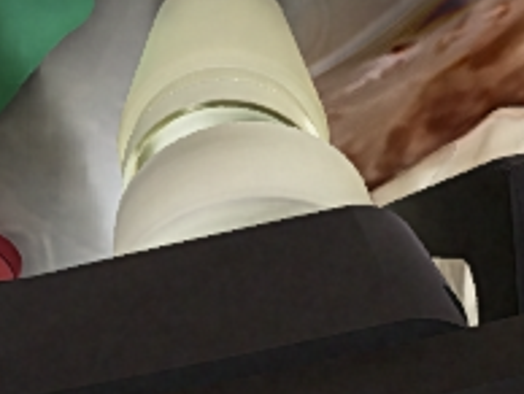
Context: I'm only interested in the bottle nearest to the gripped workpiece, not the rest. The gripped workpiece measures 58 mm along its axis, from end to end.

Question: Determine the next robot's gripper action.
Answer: Swing the gripped workpiece's tail end 7° nearer to the camera, pivoting on its leading end. Move the gripped workpiece 4 mm to the left and 2 mm further from the camera. Then guide it straight on.
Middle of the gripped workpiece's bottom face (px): (244, 234)
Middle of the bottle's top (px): (225, 197)
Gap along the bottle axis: 21 mm
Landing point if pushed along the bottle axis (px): (240, 188)
